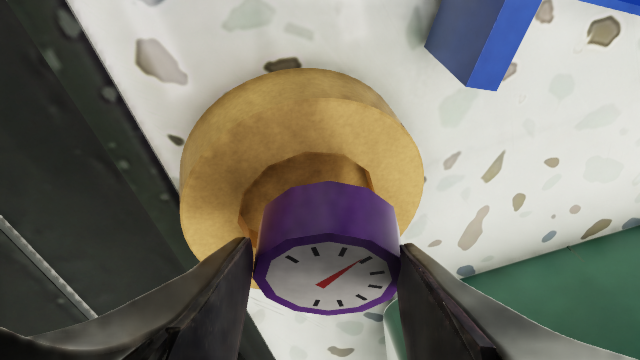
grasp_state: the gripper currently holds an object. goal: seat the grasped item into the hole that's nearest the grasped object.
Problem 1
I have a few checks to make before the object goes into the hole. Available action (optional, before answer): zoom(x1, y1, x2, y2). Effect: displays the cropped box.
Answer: zoom(130, 0, 430, 300)
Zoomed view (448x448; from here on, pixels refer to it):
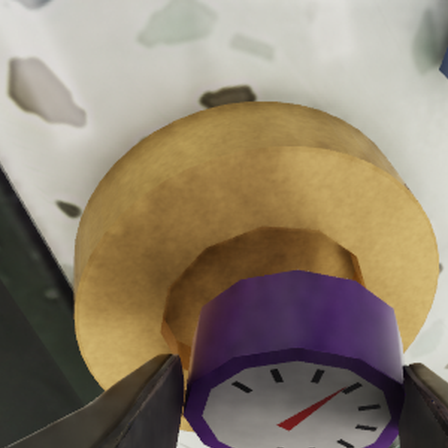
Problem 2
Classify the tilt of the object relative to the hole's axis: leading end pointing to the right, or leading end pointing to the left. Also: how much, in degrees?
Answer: 16° right
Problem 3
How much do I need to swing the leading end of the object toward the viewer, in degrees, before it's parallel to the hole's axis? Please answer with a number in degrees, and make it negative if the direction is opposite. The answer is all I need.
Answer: -5
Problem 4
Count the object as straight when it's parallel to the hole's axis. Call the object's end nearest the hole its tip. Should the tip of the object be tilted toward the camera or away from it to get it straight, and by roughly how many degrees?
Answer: Away from the camera, 5°
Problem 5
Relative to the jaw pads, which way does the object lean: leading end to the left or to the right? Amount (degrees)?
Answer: 0°
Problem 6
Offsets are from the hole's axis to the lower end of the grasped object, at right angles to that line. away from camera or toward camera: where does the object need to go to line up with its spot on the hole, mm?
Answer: away from camera, 4.4 mm
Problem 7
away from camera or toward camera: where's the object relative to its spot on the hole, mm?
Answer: toward camera, 4.4 mm
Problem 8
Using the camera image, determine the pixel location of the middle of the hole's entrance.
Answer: (266, 313)
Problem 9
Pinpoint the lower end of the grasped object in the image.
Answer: (297, 340)
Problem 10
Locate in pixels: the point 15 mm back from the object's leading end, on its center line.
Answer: (296, 396)
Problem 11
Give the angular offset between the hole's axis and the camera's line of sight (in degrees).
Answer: 43
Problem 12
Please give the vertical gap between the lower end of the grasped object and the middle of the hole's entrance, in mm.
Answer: 16.6
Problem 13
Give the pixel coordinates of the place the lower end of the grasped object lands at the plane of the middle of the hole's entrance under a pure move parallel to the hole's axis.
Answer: (280, 294)
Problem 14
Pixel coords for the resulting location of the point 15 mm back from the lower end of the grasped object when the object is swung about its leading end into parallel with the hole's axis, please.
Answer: (314, 389)
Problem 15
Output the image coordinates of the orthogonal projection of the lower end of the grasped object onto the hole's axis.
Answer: (282, 360)
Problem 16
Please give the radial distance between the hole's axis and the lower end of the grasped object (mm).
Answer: 6.4
